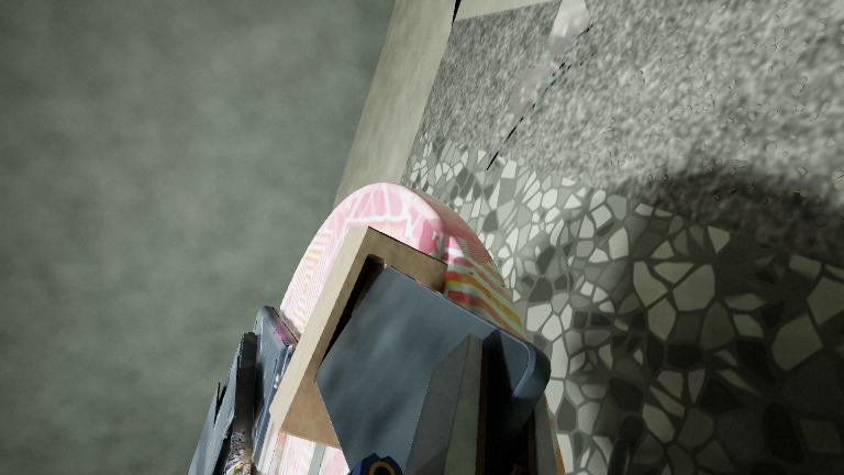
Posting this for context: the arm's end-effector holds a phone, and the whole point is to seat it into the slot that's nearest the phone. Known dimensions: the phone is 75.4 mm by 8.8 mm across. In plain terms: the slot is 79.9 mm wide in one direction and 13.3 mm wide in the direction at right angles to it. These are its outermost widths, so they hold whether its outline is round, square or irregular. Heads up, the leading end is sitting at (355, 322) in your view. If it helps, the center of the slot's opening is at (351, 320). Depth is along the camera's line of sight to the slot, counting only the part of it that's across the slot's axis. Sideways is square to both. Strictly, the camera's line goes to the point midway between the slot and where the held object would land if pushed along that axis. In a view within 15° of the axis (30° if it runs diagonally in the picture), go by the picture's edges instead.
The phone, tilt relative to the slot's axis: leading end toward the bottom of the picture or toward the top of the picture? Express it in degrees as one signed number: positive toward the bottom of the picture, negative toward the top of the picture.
-7
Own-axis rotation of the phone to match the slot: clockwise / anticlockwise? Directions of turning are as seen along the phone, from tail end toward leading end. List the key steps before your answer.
Across its leading end, its midline runs from (322, 374) to (388, 272)
Matched to the slot, that would run from (329, 377) to (381, 268)
So it's rolled about 8° clockwise
Final answer: anticlockwise
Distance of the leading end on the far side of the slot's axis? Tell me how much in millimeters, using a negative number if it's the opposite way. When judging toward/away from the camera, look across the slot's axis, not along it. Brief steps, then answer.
Leading end at (355, 322), slot at (351, 320)
Gap along the axis ≈ 8.3 mm
Pushed straight in, it lands at (351, 320)
Its miss has a component of 0.0 px further from the camera
Scale that way ≈ 1.65 px/mm
Offset = 0.0 / 1.65 = 0.0 mm
Final answer: 0.0
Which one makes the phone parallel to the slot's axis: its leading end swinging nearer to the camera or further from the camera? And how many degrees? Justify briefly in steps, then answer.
Leading end at (355, 322)
50 mm back along its center line: (377, 349)
If it were straight, that would be at (386, 339)
The difference has a component of 2.5 px nearer to the camera
At about 1.96 px/mm, that's 2.5 / 1.96 = 1.3 mm
Its tail end leans asin(1.3 / 50) = 1° that way, so its leading end points further from the camera
Final answer: nearer, 1 deg
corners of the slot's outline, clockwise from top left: (368, 251), (388, 261), (333, 390), (311, 383)
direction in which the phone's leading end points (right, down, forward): [-0.33, -0.10, 0.94]
